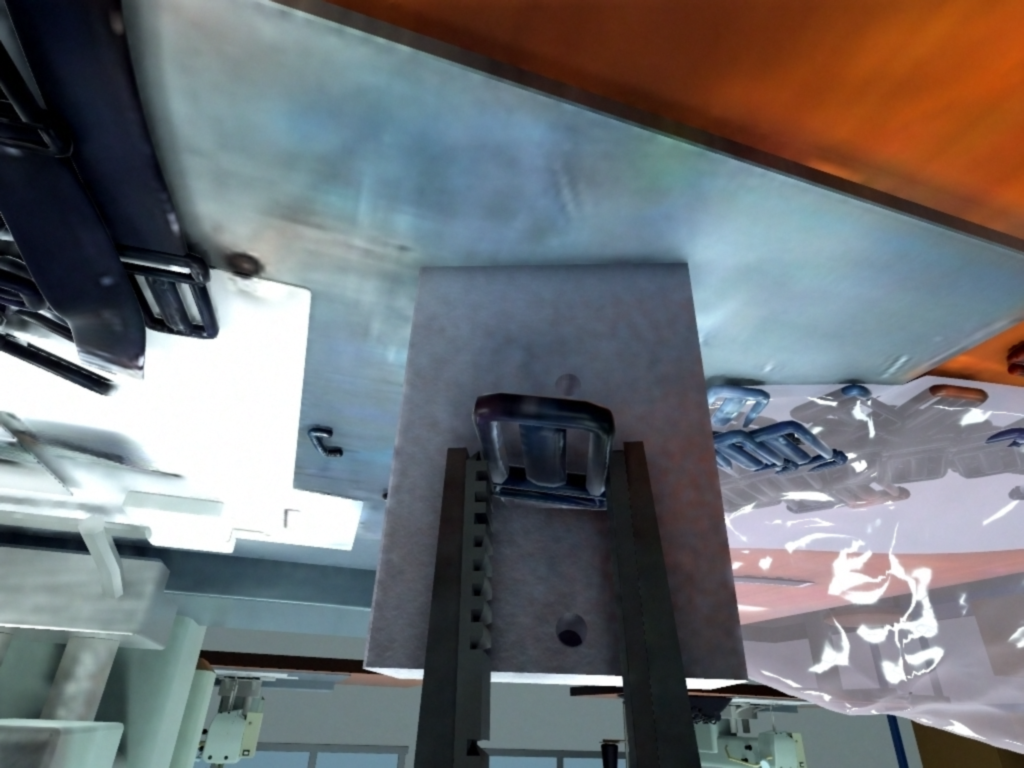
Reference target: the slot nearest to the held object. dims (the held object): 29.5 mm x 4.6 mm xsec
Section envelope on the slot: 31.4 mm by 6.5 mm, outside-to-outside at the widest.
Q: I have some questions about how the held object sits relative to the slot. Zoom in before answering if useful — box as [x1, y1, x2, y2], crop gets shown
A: [410, 310, 740, 640]
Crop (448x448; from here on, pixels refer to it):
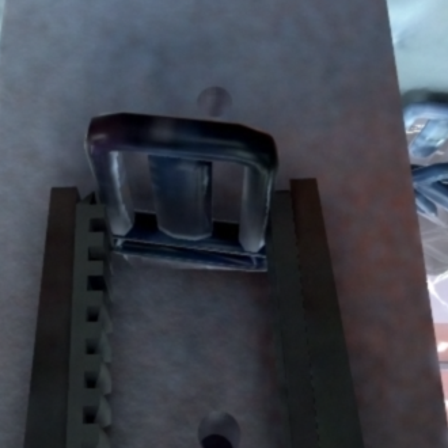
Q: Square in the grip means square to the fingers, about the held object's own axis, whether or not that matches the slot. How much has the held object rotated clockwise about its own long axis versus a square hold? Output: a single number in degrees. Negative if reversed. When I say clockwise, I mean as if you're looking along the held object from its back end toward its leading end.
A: +9
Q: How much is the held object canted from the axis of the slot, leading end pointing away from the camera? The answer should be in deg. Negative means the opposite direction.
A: -1
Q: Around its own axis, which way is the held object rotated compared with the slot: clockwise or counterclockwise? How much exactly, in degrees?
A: Clockwise, 7 deg
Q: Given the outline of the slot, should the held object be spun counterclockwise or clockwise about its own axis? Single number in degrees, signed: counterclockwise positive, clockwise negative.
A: +7
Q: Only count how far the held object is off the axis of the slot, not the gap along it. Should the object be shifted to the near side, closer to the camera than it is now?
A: No
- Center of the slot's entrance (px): (216, 250)
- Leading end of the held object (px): (187, 254)
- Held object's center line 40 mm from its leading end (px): (180, 142)
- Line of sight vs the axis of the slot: 19 deg
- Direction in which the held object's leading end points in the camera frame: [0.08, 0.50, 0.86]
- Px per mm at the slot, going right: 6.0
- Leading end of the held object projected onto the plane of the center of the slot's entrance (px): (188, 261)
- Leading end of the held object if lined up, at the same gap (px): (217, 243)
